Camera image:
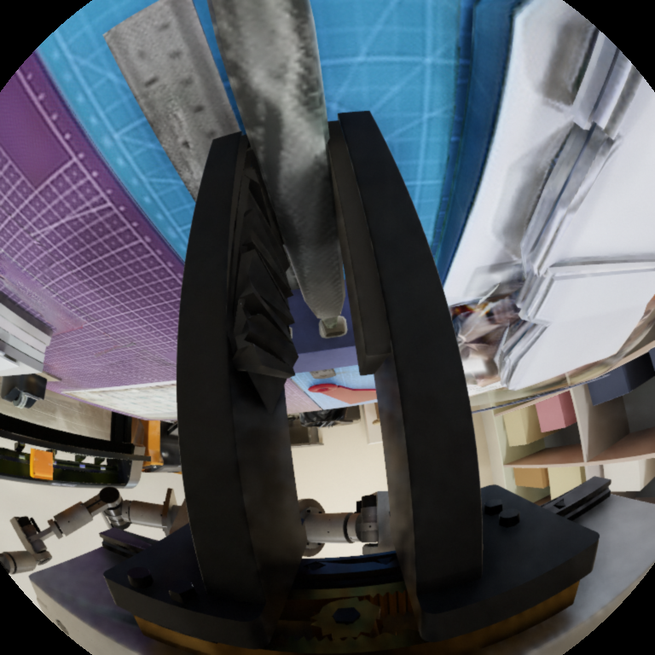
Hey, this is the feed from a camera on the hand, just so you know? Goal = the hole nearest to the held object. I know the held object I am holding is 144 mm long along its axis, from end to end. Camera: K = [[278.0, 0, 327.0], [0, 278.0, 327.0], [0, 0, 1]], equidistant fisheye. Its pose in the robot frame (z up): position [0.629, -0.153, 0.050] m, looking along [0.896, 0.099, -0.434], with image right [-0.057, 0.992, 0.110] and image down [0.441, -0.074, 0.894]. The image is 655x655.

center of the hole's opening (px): [332, 326]
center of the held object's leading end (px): [331, 327]
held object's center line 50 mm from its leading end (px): [315, 253]
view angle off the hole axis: 26°
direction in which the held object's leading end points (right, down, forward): [0.11, 0.41, 0.91]
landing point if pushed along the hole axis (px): [336, 341]
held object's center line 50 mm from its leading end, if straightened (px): [310, 251]
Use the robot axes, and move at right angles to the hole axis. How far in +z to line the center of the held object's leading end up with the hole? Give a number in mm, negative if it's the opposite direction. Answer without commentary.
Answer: -8.2
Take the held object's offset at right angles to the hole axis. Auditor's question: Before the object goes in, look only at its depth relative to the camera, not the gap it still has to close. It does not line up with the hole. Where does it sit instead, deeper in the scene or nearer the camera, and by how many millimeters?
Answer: Nearer the camera, 8.2 mm
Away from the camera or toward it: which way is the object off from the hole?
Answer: toward
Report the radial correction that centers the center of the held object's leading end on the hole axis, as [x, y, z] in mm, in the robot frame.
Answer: [0.1, -0.5, -8.2]
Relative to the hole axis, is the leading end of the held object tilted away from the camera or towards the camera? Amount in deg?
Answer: away, 1°
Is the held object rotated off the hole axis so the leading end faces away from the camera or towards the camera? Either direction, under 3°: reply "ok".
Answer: ok
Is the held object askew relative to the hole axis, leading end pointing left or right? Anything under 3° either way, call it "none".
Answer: none
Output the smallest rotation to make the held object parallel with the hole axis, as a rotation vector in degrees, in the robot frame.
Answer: [0, -1, 1]
